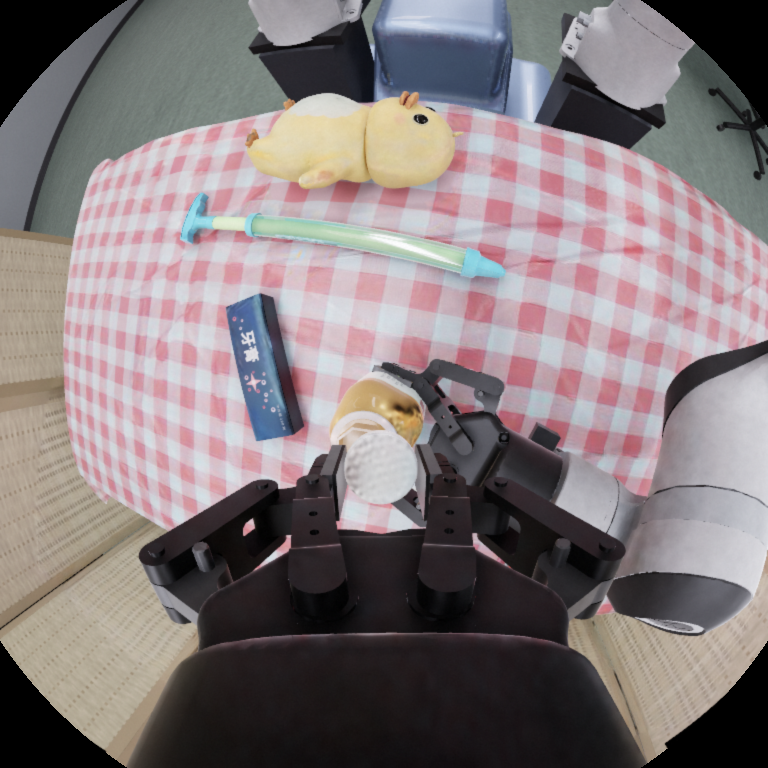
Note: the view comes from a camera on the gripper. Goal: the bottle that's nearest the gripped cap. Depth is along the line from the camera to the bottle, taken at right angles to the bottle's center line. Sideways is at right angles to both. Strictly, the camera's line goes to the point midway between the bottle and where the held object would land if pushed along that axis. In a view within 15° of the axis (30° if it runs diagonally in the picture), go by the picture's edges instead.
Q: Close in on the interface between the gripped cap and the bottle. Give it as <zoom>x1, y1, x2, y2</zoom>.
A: <zoom>290, 370, 450, 530</zoom>
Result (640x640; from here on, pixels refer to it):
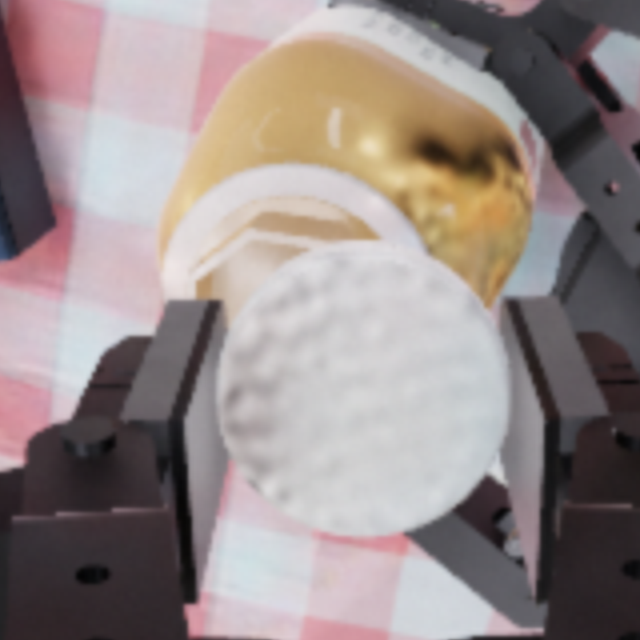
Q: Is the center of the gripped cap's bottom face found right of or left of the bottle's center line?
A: Right
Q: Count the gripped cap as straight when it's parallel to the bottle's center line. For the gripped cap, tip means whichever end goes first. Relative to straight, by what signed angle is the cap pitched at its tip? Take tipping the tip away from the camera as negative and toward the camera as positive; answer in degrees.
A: -16°
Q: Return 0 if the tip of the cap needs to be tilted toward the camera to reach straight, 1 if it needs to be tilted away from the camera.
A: 0
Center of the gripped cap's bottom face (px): (363, 378)
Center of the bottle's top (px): (280, 329)
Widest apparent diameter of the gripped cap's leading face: 279 px
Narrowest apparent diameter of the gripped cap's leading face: 270 px
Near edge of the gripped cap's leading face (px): (423, 253)
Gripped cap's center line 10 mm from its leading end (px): (363, 392)
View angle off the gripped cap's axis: 10°
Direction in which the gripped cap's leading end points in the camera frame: [-0.01, 0.07, 1.00]
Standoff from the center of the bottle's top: 14 mm
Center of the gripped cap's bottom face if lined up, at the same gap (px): (257, 369)
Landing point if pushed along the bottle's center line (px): (379, 337)
